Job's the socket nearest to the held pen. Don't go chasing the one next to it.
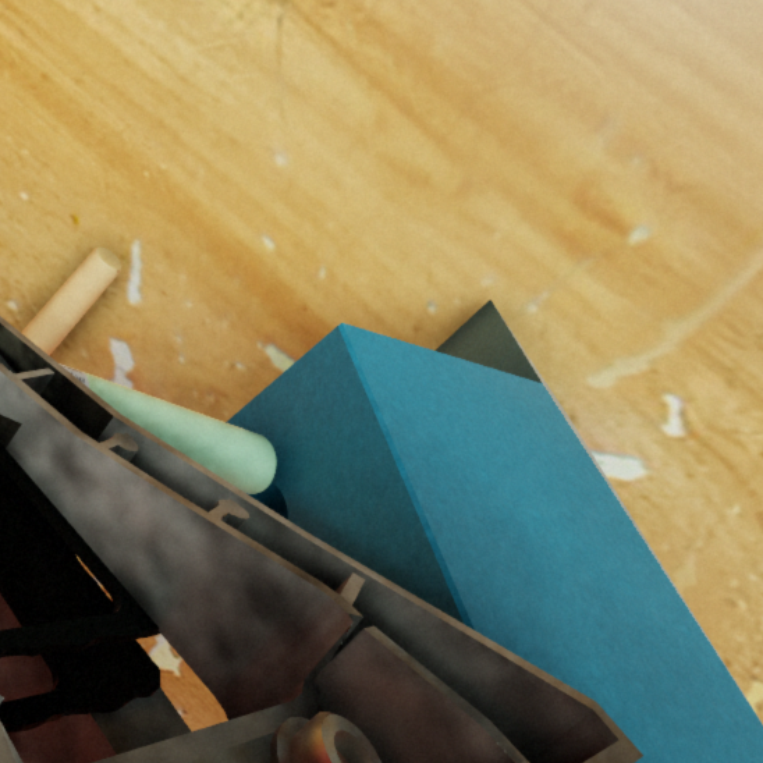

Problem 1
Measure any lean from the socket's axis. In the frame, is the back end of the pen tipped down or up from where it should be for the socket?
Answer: up
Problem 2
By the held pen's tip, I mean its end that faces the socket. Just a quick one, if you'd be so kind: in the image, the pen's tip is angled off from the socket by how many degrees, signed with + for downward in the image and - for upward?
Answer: +4.6°
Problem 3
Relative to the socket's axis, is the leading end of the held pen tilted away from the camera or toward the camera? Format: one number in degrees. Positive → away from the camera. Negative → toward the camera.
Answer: 1.6
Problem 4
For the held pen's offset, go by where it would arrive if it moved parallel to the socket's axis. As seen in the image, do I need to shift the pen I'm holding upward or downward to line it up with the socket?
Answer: downward
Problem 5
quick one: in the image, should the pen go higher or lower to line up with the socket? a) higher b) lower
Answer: b
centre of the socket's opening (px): (264, 517)
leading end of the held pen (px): (259, 465)
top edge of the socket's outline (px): (267, 480)
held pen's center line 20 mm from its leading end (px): (160, 434)
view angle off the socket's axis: 50.4°
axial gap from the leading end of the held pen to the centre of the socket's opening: 2.1 mm
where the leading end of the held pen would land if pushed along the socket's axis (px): (269, 467)
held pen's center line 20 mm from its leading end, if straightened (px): (156, 445)
